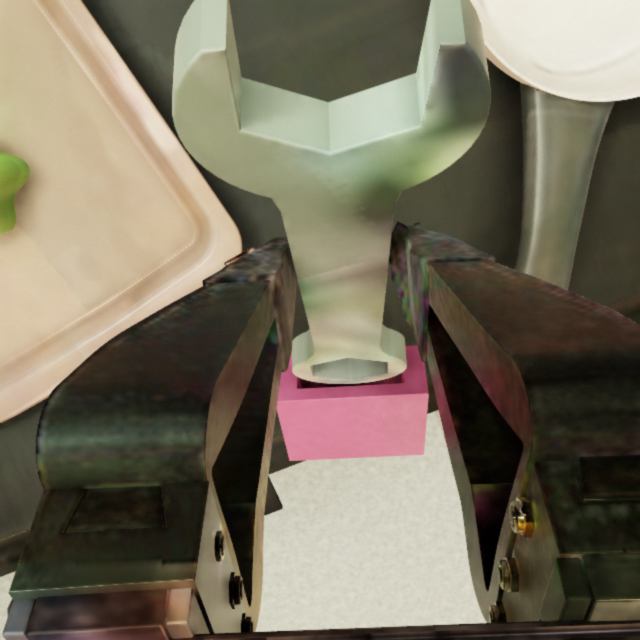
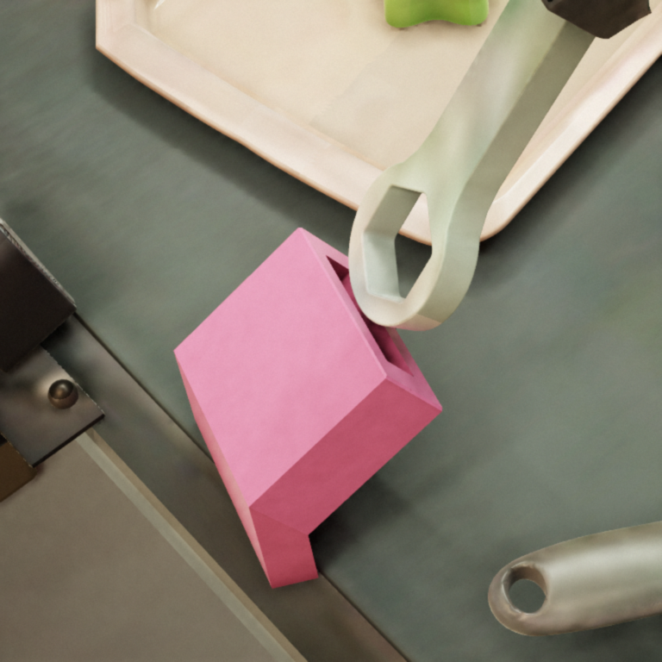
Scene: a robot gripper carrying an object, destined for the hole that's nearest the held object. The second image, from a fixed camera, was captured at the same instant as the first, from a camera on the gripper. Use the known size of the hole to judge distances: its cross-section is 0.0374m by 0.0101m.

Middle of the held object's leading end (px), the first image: (349,370)
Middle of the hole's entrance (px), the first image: (350,374)
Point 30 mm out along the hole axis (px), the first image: (345,320)
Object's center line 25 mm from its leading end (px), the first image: (348,350)
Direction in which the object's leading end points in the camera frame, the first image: [0.06, 0.33, 0.94]
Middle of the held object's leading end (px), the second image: (374,308)
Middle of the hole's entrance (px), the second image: (368,314)
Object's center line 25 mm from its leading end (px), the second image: (426,224)
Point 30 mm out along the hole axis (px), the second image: (462,224)
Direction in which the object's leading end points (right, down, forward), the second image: [-0.45, 0.74, 0.50]
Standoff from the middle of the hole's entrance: 0.2 cm
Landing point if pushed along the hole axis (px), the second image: (368,314)
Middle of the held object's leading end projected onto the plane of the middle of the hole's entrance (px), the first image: (350,374)

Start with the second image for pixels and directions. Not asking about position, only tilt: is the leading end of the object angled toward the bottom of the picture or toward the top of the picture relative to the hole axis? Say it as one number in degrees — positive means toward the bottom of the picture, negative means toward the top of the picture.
13

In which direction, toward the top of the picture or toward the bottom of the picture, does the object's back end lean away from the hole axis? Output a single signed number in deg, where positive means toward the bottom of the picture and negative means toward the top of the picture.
-13

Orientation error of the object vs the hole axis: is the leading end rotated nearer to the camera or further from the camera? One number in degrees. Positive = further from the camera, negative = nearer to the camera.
15

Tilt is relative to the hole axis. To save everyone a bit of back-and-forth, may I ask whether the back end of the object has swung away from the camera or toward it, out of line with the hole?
Toward

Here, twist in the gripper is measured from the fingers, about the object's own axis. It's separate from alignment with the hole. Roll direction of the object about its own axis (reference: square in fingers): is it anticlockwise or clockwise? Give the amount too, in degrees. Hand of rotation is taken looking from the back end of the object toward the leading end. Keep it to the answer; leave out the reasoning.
1° clockwise

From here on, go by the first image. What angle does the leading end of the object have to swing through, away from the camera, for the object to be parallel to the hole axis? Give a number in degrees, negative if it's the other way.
-20

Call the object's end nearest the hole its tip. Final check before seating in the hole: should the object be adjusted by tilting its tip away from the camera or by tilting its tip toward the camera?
It should be adjusted by tilting its tip 20° toward the camera.

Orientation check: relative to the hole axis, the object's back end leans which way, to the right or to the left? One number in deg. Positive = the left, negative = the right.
0
